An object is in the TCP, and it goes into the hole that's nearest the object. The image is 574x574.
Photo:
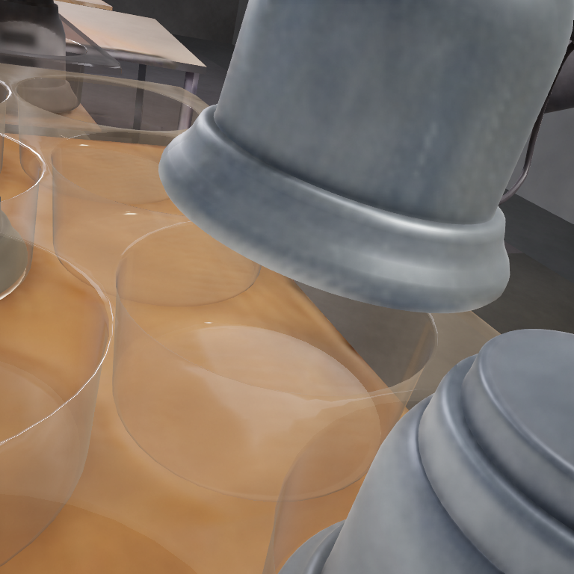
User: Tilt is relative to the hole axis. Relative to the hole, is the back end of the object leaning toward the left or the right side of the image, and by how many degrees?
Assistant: Toward the right side, 5 degrees
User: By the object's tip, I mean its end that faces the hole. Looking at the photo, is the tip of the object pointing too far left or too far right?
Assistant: It's pointing too far left.
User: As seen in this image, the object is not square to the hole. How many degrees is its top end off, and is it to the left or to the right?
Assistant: 5 degrees, to the right
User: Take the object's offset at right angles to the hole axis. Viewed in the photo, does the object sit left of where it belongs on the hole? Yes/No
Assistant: No
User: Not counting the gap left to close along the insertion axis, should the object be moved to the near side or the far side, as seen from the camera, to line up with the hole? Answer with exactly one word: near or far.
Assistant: far
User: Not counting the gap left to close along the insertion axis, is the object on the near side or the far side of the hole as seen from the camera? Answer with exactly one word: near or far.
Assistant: near
